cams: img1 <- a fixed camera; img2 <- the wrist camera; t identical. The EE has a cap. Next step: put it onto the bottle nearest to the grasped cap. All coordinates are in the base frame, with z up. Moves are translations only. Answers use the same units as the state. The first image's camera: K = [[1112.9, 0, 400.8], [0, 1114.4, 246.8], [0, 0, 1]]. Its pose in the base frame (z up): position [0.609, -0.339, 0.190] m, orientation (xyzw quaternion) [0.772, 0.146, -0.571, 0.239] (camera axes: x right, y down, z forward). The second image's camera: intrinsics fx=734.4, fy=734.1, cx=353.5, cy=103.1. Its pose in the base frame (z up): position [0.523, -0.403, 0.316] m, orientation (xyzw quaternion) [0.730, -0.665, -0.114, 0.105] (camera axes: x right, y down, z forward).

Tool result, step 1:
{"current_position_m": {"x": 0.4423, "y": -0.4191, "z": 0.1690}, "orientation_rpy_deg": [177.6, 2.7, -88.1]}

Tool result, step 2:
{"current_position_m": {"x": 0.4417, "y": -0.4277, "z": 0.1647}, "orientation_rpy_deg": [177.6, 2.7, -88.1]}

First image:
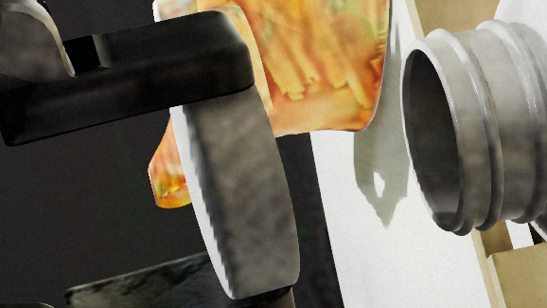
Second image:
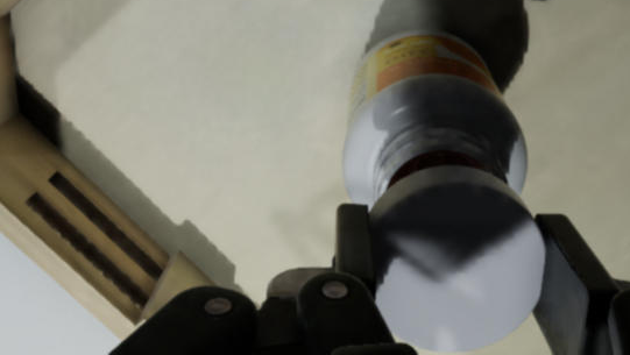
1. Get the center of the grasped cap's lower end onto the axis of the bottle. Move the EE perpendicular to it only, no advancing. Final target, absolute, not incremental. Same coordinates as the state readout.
{"x": 0.4380, "y": -0.4297, "z": 0.1647}

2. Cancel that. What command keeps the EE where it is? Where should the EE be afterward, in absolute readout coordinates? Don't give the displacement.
{"x": 0.4417, "y": -0.4277, "z": 0.1647}
